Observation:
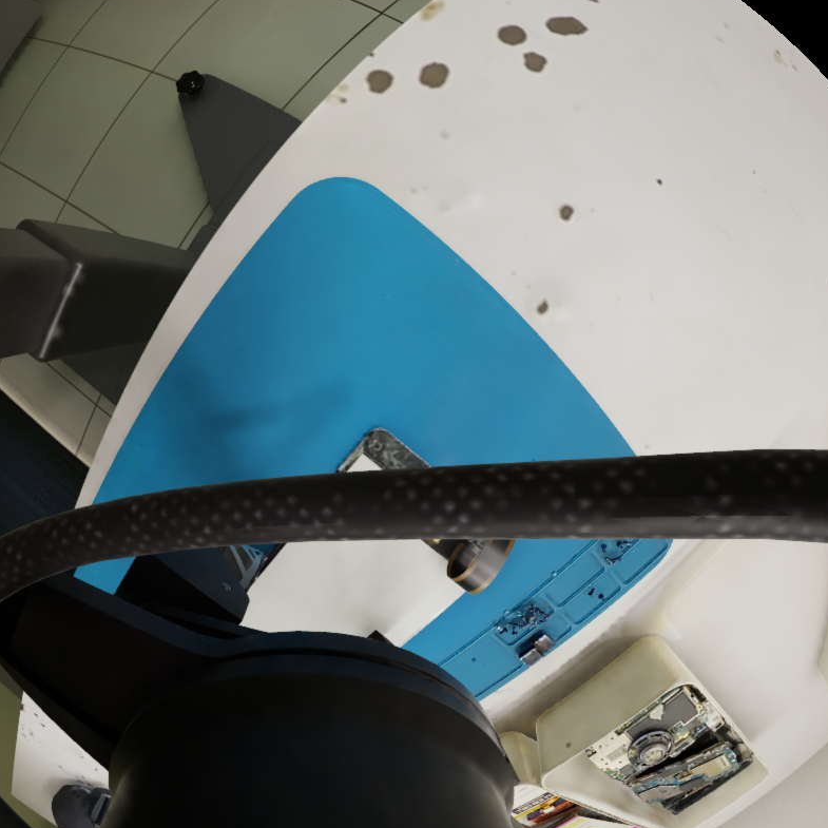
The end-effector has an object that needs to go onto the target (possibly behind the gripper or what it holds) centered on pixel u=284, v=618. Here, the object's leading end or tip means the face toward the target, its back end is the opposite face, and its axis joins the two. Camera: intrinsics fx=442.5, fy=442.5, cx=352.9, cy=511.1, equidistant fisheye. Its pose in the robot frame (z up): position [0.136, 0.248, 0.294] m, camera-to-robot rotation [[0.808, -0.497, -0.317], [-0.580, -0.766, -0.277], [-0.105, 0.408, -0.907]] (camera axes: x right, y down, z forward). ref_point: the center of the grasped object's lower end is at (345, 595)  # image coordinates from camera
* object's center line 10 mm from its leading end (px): (342, 610)
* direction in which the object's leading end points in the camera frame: [0.10, -0.41, 0.91]
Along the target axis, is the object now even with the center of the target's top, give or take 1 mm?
yes
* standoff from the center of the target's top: 1.0 mm
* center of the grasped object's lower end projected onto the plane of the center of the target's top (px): (345, 594)
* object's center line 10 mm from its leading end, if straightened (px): (342, 610)
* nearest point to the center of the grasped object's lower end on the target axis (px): (283, 620)
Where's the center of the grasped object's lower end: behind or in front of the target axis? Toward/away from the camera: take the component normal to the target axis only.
in front
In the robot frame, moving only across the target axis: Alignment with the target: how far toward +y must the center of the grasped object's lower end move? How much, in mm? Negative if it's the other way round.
3.3
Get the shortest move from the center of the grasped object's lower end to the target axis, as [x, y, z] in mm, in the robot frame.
[-31.3, 3.3, 0.0]
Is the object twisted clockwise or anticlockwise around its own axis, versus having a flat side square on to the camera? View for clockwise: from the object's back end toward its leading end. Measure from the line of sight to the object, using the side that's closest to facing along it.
clockwise
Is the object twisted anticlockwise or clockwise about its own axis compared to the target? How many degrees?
3° anticlockwise
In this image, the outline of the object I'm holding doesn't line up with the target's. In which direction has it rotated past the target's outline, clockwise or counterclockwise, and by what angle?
Counterclockwise, 3°.
